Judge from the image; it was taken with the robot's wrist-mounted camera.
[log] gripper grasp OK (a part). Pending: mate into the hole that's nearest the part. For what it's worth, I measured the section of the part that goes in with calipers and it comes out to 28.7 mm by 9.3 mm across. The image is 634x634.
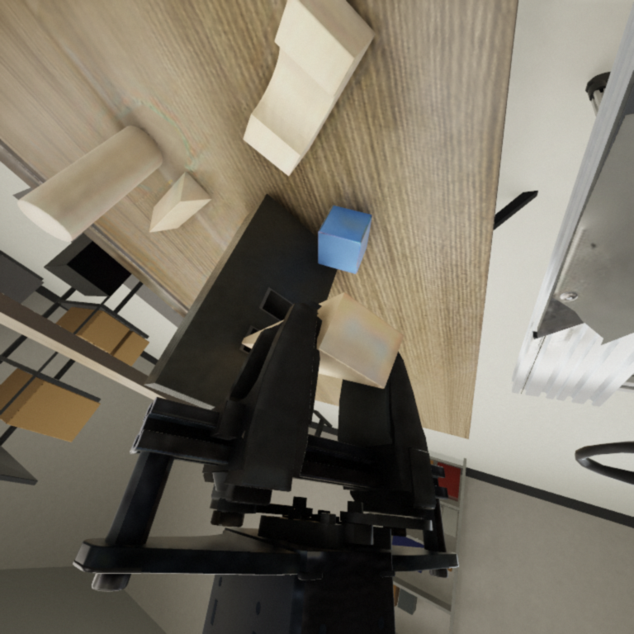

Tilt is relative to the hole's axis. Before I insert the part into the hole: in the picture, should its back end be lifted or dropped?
Lifted
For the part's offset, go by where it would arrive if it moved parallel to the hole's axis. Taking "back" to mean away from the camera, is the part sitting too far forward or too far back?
too far forward
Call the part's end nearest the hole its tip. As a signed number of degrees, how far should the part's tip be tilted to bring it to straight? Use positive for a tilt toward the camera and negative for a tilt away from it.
+8°
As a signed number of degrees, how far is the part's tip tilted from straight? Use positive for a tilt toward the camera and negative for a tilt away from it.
-8°
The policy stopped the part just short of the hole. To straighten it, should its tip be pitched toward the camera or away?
Its tip should be pitched toward the camera.
